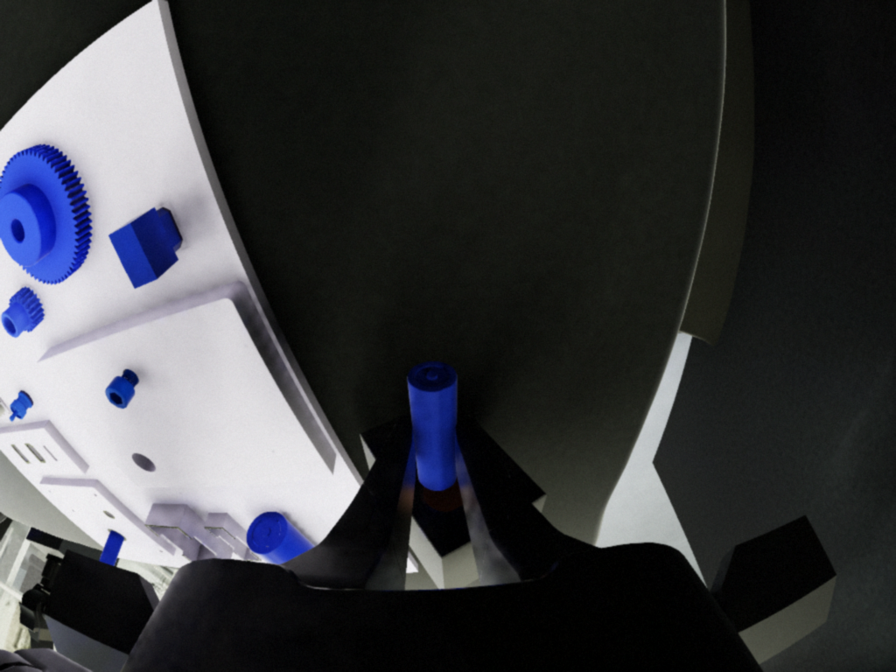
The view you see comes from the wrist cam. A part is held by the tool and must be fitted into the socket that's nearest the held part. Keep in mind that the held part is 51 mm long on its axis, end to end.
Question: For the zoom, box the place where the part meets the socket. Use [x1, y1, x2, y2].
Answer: [370, 380, 560, 570]
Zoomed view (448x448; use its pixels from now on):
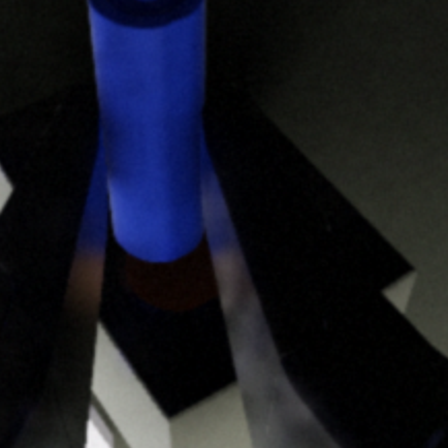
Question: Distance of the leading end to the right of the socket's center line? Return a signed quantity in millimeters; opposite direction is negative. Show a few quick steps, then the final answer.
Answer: Leading end at (159, 230), socket at (178, 266)
Gap along the axis ≈ 2.0 mm
Pushed straight in, it lands at (159, 237)
Its miss has a component of 17.0 px left
Scale that way ≈ 6.28 px/mm
Offset = 17.0 / 6.28 = 2.7 mm
Answer: -2.7
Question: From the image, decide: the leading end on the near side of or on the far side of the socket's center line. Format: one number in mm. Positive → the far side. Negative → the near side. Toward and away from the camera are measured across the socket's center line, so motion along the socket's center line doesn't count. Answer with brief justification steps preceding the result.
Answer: Leading end at (159, 230), socket at (178, 266)
Gap along the axis ≈ 2.0 mm
Pushed straight in, it lands at (159, 237)
Its miss has a component of 29.9 px to the far side
Scale that way ≈ 5.12 px/mm
Offset = 29.9 / 5.12 = 5.8 mm
Answer: 5.8
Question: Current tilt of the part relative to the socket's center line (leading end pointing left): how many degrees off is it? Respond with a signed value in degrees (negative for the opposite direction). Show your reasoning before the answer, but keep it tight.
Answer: Leading end at (159, 230)
30 mm back along its center line: (153, 103)
If it were straight, that would be at (150, 106)
The difference has a component of 2.9 px right
At about 7.29 px/mm, that's 2.9 / 7.29 = 0.4 mm
Its rear end leans asin(0.4 / 30) = 1° that way, so its leading end points left
Answer: 1
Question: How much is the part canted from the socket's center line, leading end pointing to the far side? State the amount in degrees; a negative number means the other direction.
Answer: -1
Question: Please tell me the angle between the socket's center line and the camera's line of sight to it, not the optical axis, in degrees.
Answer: 33
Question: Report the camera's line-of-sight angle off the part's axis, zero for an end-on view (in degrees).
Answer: 36
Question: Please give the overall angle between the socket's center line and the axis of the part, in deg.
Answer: 1
